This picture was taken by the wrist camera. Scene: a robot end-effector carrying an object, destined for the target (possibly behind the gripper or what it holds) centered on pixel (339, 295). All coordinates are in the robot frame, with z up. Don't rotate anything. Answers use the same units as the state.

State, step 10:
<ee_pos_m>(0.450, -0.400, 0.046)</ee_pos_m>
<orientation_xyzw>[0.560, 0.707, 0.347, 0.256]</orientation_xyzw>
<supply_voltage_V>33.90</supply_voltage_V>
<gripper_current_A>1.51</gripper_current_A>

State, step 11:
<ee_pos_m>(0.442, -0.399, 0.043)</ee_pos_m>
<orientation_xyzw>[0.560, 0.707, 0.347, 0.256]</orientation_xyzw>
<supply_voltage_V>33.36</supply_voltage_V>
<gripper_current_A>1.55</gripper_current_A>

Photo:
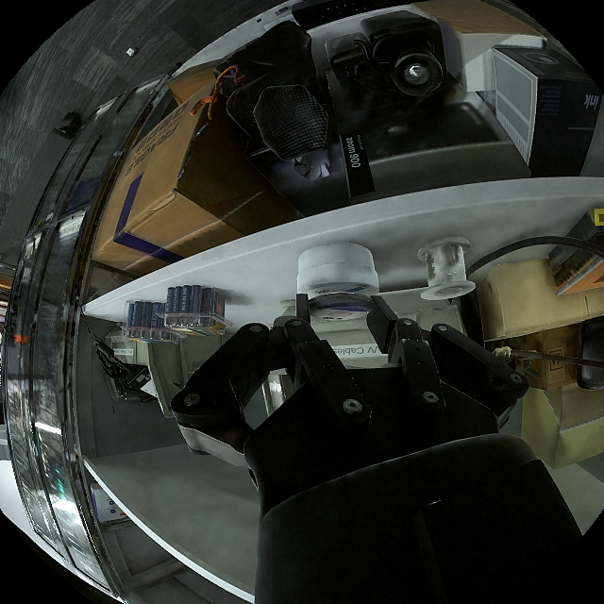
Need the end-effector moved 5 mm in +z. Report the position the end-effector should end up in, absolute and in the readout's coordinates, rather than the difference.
(0.442, -0.399, 0.048)
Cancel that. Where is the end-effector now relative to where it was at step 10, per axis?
(-0.008, 0.001, -0.003)
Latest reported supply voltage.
33.36 V
